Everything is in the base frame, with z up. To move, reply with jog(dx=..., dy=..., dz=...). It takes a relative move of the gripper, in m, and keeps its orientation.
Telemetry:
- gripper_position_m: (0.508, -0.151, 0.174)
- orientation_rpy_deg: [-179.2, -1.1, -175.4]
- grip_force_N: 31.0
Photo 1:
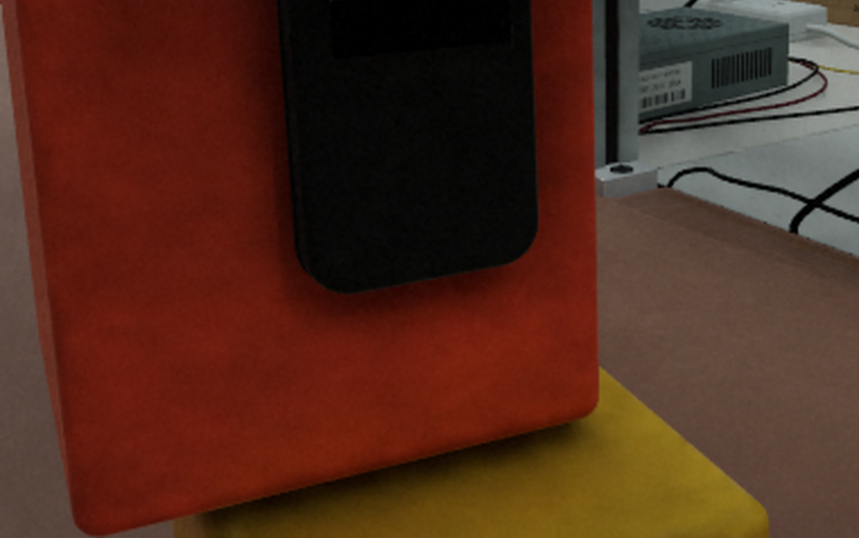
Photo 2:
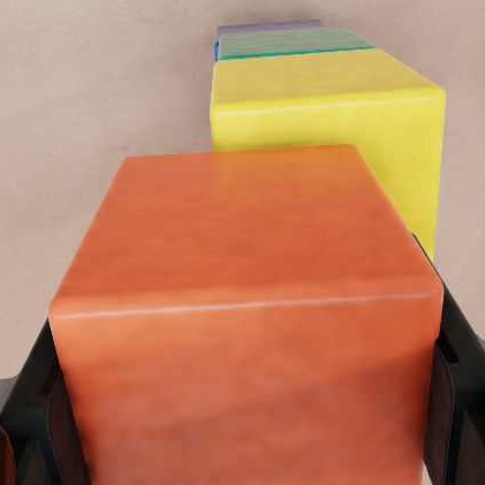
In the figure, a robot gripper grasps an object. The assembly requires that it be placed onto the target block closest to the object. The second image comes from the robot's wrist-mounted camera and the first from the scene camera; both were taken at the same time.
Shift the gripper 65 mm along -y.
jog(dx=0.000, dy=-0.065, dz=0.000)
